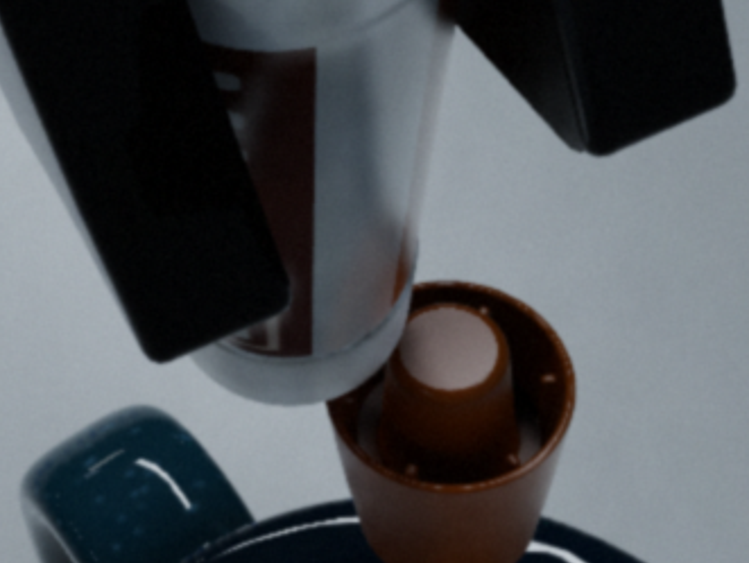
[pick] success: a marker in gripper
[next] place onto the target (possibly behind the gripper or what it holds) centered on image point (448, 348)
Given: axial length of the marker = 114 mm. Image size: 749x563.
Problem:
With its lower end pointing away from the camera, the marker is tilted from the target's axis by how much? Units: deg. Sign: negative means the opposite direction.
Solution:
+17.0
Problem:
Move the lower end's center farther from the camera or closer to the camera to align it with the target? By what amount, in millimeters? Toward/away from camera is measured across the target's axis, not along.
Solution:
3.3 mm closer
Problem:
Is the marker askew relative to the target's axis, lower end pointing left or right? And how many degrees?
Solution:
2.0° left
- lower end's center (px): (287, 292)
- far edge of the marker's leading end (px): (283, 180)
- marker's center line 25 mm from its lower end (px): (284, 205)
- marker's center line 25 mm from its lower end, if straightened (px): (267, 106)
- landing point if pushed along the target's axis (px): (290, 316)
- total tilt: 17.1°
